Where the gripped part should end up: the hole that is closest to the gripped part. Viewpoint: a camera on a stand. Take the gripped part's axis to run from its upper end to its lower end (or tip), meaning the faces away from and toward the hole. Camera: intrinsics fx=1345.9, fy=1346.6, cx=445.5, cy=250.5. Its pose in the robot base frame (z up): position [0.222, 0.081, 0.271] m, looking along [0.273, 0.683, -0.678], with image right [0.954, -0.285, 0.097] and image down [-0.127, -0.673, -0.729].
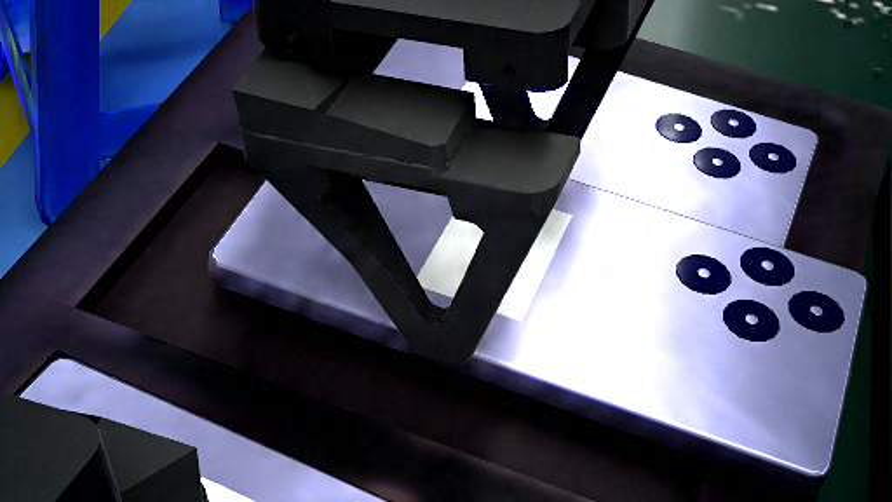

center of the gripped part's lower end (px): (542, 289)
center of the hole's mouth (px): (423, 314)
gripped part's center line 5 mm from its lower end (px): (545, 276)
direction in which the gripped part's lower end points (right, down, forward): [-0.11, 0.72, 0.68]
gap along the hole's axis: 5.2 mm
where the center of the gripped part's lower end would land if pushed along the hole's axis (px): (540, 303)

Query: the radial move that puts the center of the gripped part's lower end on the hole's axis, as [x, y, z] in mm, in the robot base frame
[-31.6, 2.0, 0.0]

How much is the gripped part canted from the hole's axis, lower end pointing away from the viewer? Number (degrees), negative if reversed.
+0.4

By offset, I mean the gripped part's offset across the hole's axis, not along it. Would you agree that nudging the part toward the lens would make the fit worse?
No

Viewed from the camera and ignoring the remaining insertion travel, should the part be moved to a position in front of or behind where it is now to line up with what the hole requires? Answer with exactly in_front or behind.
in_front

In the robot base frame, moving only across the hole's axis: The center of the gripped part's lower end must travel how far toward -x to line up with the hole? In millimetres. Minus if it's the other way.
+31.6

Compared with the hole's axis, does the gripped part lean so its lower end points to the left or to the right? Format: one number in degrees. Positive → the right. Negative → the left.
-0.6

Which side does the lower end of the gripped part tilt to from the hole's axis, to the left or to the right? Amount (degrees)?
0.6 deg left

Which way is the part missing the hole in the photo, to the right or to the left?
It's missing it to the right.

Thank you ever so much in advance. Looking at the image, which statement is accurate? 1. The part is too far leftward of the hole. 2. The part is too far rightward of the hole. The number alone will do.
2

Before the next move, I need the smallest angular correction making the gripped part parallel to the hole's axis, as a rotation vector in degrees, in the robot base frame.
[-1, 0, 0]

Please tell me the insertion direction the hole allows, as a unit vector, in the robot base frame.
[0.00, 0.00, -1.00]

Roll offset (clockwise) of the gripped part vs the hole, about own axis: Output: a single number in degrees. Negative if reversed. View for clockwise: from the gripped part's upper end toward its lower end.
-0.7
